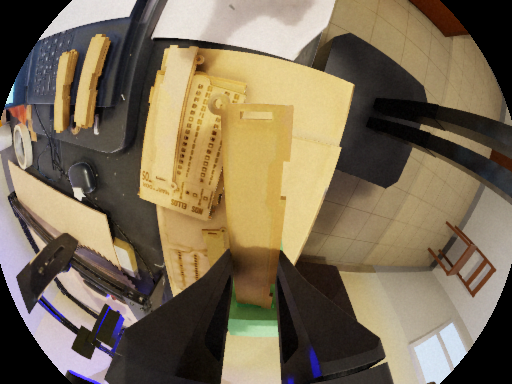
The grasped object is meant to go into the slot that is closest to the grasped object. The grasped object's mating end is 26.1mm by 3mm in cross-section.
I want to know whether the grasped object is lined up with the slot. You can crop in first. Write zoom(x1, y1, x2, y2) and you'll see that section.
zoom(190, 210, 300, 320)
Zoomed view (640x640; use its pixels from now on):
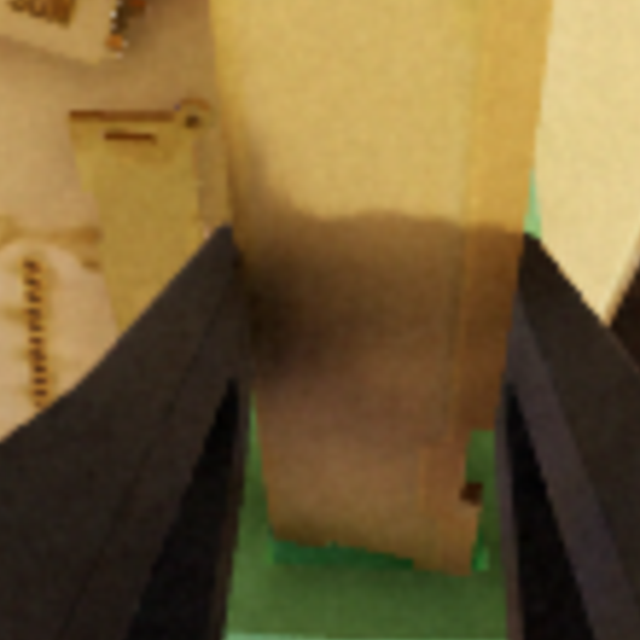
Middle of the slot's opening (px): (375, 549)
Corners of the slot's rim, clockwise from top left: (266, 525), (486, 532), (487, 569), (262, 562)
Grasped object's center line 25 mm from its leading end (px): (371, 452)
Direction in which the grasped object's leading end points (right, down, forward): [-0.01, 0.88, 0.47]
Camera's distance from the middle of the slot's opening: 14.7 cm
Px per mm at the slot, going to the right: 7.7
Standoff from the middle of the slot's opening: 0.7 mm
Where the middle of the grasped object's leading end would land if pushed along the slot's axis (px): (370, 551)
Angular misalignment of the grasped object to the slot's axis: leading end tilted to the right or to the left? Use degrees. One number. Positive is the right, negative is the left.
-1
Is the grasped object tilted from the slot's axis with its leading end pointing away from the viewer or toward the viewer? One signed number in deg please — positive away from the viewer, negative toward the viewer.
1
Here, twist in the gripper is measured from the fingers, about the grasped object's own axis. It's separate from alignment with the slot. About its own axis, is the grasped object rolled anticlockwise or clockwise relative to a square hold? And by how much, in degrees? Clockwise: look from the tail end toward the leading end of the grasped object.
12° clockwise
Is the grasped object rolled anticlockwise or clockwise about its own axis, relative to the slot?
Clockwise
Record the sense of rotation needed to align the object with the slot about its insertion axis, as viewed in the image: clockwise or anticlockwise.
anticlockwise
